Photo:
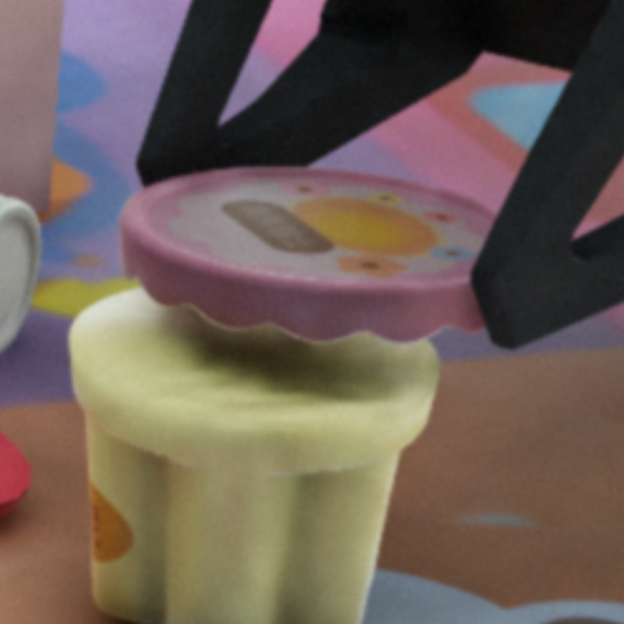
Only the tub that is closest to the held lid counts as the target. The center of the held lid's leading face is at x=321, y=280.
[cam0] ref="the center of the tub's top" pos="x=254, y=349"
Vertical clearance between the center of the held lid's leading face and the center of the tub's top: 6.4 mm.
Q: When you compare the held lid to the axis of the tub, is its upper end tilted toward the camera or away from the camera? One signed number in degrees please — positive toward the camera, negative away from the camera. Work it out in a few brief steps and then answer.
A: Lower end at x=321, y=280
10 mm back along its center line: x=326, y=213
If it were straight, that would be at x=327, y=214
The difference has a component of 1.7 px away from the camera
At about 2.51 px/mm, that's 1.7 / 2.51 = 0.7 mm
Its upper end leans asin(0.7 / 10) = 4° that way, so its lower end points toward the camera
=> -4
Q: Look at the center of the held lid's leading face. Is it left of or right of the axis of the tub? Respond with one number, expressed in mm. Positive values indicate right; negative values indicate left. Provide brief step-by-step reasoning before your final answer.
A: Lower end at x=321, y=280, tub at x=254, y=349
Gap along the axis ≈ 6.4 mm
Pushed straight on, it lands at x=317, y=322
Its miss has a component of 60.0 px right
Scale that way ≈ 7.14 px/mm
Offset = 60.0 / 7.14 = 8.4 mm
=> 8.4
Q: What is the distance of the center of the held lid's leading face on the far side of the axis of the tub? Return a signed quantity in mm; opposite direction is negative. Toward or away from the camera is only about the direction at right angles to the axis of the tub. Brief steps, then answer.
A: Lower end at x=321, y=280, tub at x=254, y=349
Gap along the axis ≈ 6.4 mm
Pushed straight on, it lands at x=317, y=322
Its miss has a component of 32.8 px away from the camera
Scale that way ≈ 2.69 px/mm
Offset = 32.8 / 2.69 = 12.2 mm
=> 12.2
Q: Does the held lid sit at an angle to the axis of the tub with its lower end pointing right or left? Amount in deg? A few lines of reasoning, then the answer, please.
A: Lower end at x=321, y=280
10 mm back along its center line: x=326, y=213
If it were straight, that would be at x=327, y=214
The difference has a component of 0.9 px left
At about 7.15 px/mm, that's 0.9 / 7.15 = 0.1 mm
Its upper end leans asin(0.1 / 10) = 1° that way, so its lower end points right
=> Right, 1°
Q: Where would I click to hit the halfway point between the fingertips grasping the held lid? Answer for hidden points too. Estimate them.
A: x=317, y=257
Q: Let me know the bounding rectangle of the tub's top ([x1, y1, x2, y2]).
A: [69, 280, 440, 424]
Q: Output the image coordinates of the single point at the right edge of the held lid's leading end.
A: x=524, y=297
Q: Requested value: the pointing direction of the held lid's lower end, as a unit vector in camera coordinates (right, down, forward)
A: [-0.05, 0.96, 0.28]
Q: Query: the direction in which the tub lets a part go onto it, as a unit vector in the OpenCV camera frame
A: [-0.06, 0.94, 0.34]
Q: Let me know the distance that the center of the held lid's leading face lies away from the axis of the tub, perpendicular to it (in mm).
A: 14.8 mm
